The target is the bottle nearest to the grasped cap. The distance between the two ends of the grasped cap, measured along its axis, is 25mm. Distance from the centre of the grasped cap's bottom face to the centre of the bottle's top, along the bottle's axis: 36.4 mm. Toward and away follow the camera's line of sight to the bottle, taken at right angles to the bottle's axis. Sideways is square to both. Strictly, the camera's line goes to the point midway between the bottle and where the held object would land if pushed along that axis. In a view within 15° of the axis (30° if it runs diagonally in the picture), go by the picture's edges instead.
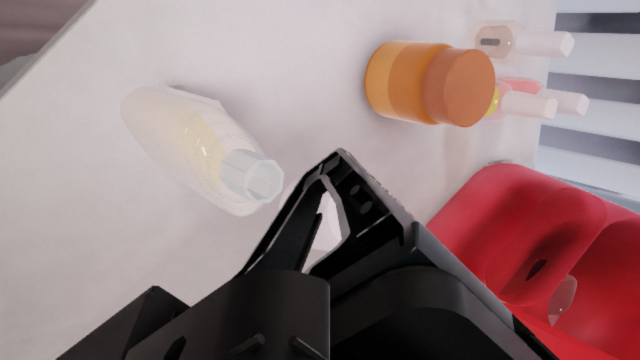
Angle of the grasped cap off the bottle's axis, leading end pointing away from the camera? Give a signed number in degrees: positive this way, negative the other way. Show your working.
Leading end at (310, 211)
10 mm back along its center line: (330, 211)
If it were straight, that would be at (331, 221)
The difference has a component of 4.5 px nearer to the camera
At about 2.75 px/mm, that's 4.5 / 2.75 = 1.6 mm
Its tail end leans asin(1.6 / 10) = 9° that way, so its leading end points further from the camera
Final answer: +9
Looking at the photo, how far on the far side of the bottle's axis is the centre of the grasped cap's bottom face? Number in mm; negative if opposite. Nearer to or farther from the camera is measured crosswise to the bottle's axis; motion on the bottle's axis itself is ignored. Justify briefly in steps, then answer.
Leading end at (310, 211), bottle at (264, 181)
Gap along the axis ≈ 36.4 mm
Pushed straight on, it lands at (251, 181)
Its miss has a component of 11.6 px nearer to the camera
Scale that way ≈ 2.45 px/mm
Offset = 11.6 / 2.45 = 4.7 mm
Final answer: -4.7
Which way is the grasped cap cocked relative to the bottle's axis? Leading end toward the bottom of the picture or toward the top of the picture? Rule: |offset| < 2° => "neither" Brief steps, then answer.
Leading end at (310, 211)
10 mm back along its center line: (330, 211)
If it were straight, that would be at (331, 221)
The difference has a component of 8.7 px toward the top of the picture
At about 3.65 px/mm, that's 8.7 / 3.65 = 2.4 mm
Its tail end leans asin(2.4 / 10) = 14° that way, so its leading end points toward the bottom of the picture
Final answer: Down
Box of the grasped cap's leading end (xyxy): [278, 175, 340, 248]
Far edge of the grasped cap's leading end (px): (338, 223)
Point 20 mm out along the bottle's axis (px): (294, 196)
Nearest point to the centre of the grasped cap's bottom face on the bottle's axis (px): (324, 211)
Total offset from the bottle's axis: 5.1 mm
